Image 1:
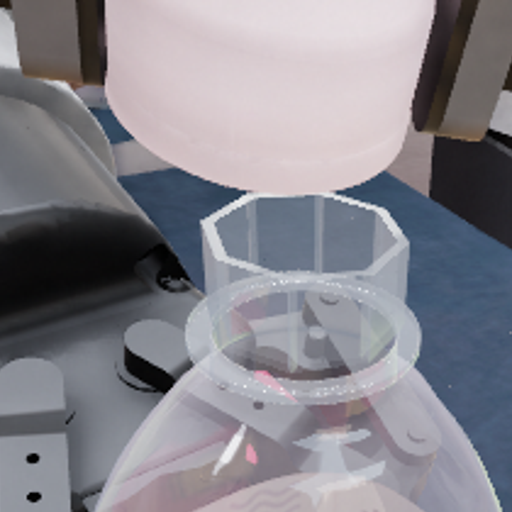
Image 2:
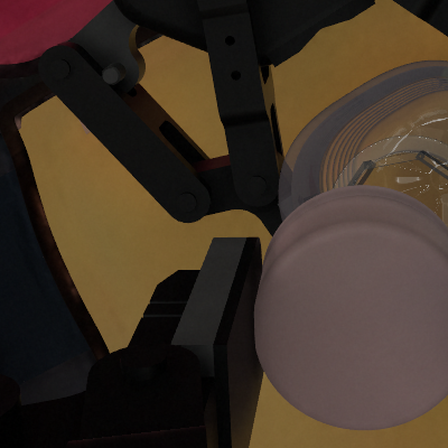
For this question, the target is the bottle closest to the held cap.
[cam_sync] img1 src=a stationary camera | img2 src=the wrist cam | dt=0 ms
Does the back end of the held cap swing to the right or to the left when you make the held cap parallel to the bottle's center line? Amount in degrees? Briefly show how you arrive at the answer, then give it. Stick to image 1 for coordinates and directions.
Leading end at [262, 98]
10 mm back along its center line: [272, 16]
If it were straight, that would be at [259, 3]
The difference has a component of 12.7 px to the right
At about 10.06 px/mm, that's 12.7 / 10.06 = 1.3 mm
Its back end leans asin(1.3 / 10) = 7° that way, so its leading end points to the left
Final answer: left, 7 degrees

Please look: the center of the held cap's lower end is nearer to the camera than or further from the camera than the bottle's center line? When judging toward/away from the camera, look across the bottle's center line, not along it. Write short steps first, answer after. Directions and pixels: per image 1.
Leading end at [262, 98], bottle at [306, 231]
Gap along the axis ≈ 19.9 mm
Pushed straight on, it lands at [268, 258]
Its miss has a component of 27.4 px nearer to the camera
Scale that way ≈ 3.68 px/mm
Offset = 27.4 / 3.68 = 7.4 mm
Final answer: nearer

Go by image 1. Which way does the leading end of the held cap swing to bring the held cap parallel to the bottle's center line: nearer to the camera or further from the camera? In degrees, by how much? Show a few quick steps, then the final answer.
If it were straight, the held cap would be seen about 71° from end-on
It's seen about 55° from end-on
Its back end leans 71 - 55 = 16° nearer to the camera, so its leading end points further from the camera
Final answer: nearer, 16 degrees
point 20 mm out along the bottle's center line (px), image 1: [305, 78]
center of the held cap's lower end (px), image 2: [363, 282]
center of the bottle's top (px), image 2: [404, 225]
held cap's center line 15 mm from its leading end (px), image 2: [363, 325]
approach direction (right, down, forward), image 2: [0.14, 0.10, 0.98]
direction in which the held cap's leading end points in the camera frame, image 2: [0.02, -0.18, 0.98]
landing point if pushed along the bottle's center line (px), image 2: [376, 267]

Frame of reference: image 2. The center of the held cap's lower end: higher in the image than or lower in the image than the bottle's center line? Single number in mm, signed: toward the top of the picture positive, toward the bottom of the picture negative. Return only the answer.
-7.2

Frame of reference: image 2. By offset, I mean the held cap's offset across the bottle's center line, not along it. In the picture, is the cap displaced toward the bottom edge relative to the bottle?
Yes
